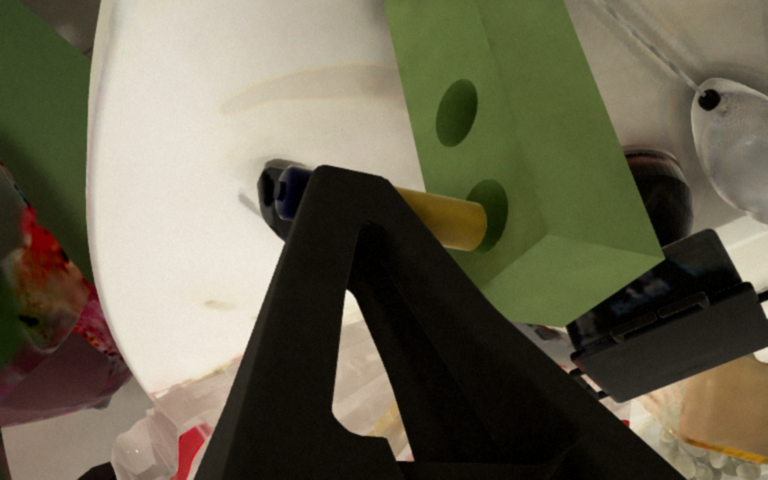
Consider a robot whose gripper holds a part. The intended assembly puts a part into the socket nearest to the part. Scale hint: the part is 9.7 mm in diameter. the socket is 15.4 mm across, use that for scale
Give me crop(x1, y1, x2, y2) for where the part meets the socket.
crop(380, 150, 560, 330)
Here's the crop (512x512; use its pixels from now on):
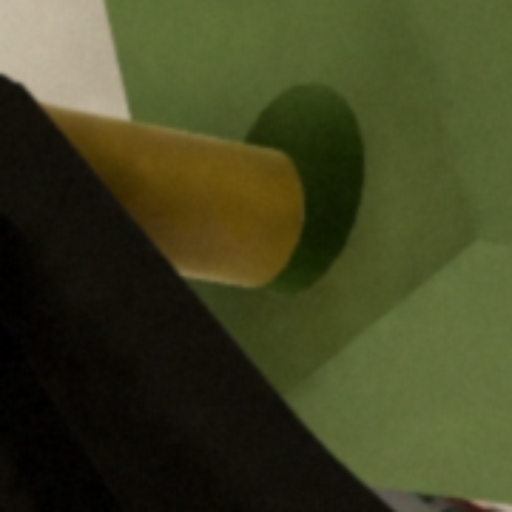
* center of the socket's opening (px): (293, 188)
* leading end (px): (271, 220)
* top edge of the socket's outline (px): (316, 82)
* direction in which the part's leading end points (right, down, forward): [0.89, 0.15, 0.43]
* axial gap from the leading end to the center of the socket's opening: 0.003 m
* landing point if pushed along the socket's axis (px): (302, 226)
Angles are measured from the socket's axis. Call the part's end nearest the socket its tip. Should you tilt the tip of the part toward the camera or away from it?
away
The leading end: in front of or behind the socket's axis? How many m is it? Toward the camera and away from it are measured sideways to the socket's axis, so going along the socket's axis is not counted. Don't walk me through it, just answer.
in front, 0.002 m
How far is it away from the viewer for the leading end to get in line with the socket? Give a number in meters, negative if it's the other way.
0.002
